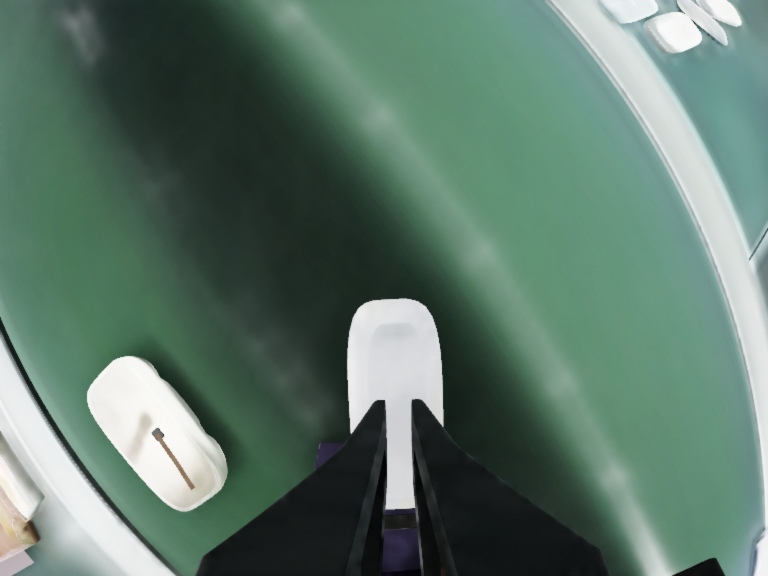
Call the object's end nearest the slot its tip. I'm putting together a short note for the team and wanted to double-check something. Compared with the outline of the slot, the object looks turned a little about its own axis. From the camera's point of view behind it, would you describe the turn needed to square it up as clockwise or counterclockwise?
Counterclockwise
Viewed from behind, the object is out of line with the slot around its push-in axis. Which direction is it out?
Clockwise
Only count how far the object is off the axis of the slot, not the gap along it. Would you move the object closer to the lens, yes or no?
Yes
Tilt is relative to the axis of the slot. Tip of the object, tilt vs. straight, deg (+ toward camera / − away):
4°
